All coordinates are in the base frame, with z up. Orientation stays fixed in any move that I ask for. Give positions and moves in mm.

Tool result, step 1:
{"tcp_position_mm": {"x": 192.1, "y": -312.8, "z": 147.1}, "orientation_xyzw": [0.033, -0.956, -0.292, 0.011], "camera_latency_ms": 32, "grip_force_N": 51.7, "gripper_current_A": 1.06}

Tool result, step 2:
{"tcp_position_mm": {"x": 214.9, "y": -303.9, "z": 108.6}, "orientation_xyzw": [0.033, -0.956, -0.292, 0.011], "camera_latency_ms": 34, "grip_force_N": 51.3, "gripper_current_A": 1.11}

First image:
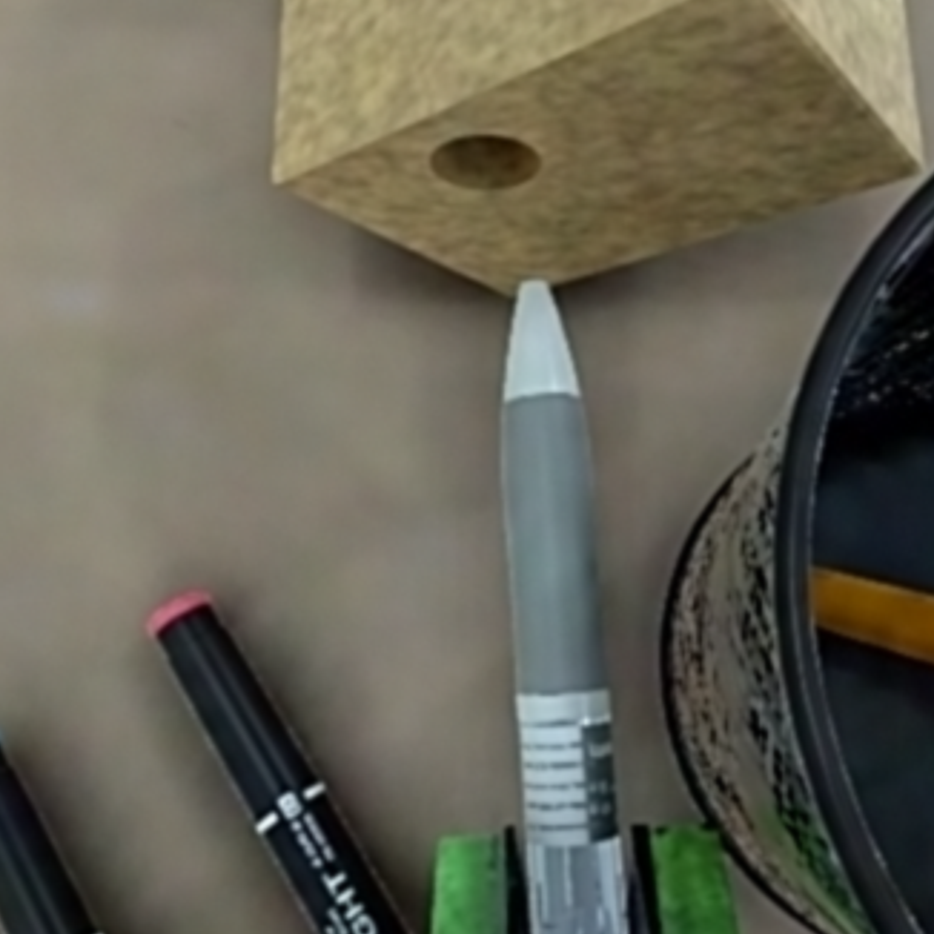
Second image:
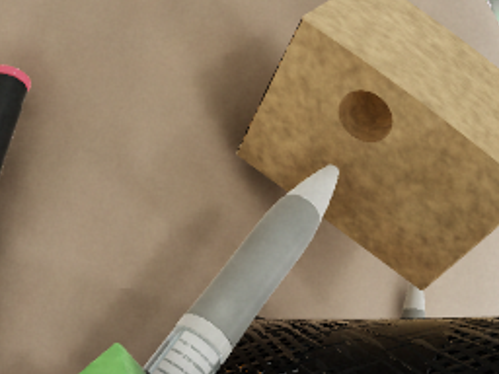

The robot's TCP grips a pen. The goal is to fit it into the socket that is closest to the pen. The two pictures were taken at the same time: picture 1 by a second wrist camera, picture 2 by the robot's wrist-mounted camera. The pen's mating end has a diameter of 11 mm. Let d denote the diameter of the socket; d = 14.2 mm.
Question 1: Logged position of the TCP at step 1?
{"x": 192.1, "y": -312.8, "z": 147.1}
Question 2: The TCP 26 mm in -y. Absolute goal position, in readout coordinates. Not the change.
{"x": 214.9, "y": -329.9, "z": 108.6}
